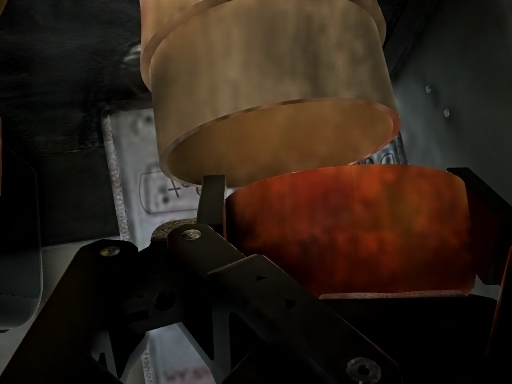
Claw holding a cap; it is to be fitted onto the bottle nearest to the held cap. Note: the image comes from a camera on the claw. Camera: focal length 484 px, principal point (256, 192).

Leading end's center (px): (339, 201)
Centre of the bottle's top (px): (279, 153)
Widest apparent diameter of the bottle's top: 244 px
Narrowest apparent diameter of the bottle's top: 82 px
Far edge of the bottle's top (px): (290, 183)
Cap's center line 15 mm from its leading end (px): (343, 247)
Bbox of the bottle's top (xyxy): [159, 98, 400, 189]
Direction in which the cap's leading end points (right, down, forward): [-0.04, -0.96, 0.27]
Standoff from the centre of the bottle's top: 12.4 mm
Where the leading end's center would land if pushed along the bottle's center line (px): (331, 165)
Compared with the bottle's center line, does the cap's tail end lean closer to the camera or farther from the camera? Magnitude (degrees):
1° closer
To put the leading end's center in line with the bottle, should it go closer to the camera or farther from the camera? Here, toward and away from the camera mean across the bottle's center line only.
Closer
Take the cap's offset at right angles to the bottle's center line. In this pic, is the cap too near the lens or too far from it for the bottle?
Too far
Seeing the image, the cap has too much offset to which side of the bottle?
The right
